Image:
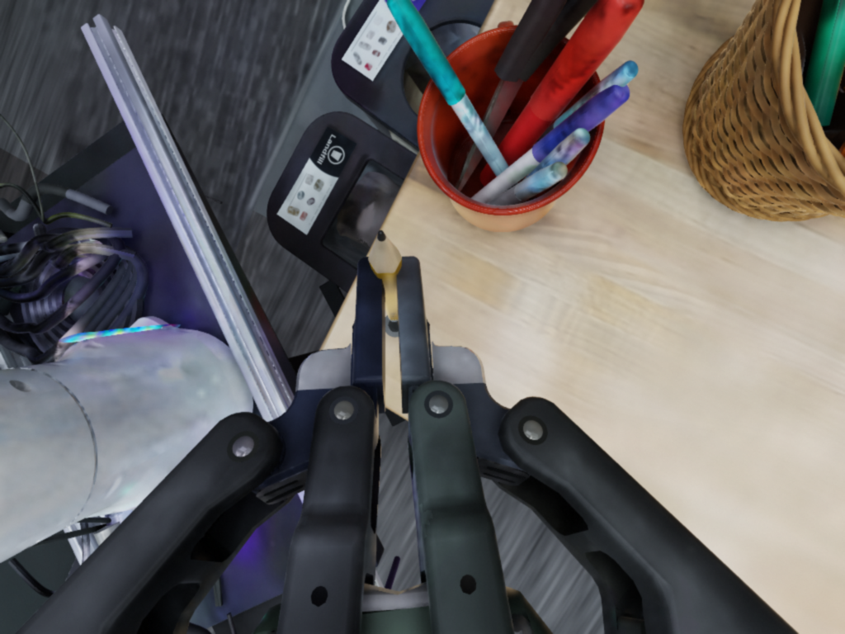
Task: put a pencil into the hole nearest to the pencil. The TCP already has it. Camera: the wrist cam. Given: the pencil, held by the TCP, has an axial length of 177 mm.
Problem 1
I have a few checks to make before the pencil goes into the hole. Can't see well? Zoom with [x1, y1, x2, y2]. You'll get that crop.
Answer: [350, 280, 450, 380]
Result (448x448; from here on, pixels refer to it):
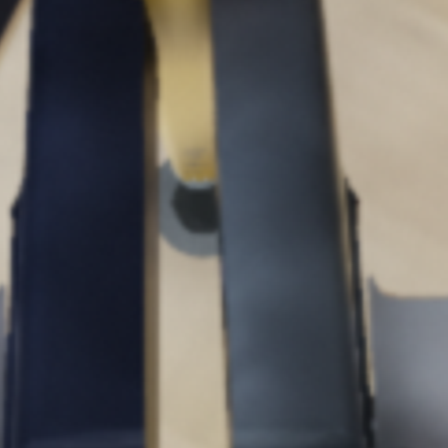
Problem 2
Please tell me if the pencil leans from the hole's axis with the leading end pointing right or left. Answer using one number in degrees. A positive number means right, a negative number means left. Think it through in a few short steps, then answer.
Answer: Leading end at (199, 162)
50 mm back along its center line: (193, 123)
If it were straight, that would be at (91, 182)
The difference has a component of 97.9 px right
At about 8.55 px/mm, that's 97.9 / 8.55 = 11.5 mm
Its tail end leans asin(11.5 / 50) = 13° that way, so its leading end points left
So: -13
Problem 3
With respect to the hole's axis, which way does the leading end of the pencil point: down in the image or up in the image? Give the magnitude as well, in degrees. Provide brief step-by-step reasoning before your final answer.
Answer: Leading end at (199, 162)
50 mm back along its center line: (193, 123)
If it were straight, that would be at (91, 182)
The difference has a component of 59.2 px up in the image
At about 8.84 px/mm, that's 59.2 / 8.84 = 6.7 mm
Its tail end leans asin(6.7 / 50) = 8° that way, so its leading end points down in the image
So: down, 8°
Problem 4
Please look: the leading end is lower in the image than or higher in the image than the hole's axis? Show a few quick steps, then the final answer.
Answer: Leading end at (199, 162), hole at (203, 202)
Gap along the axis ≈ 6.3 mm
Pushed straight in, it lands at (210, 160)
Its miss has a component of 41.6 px up in the image
Scale that way ≈ 6.89 px/mm
Offset = 41.6 / 6.89 = 6.0 mm
So: higher
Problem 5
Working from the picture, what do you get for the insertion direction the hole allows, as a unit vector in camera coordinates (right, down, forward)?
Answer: [0.18, -0.05, 0.98]
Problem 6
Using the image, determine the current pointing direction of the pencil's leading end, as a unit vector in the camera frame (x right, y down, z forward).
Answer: [-0.06, 0.09, 0.99]
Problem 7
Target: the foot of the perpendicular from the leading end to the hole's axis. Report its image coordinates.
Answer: (192, 205)
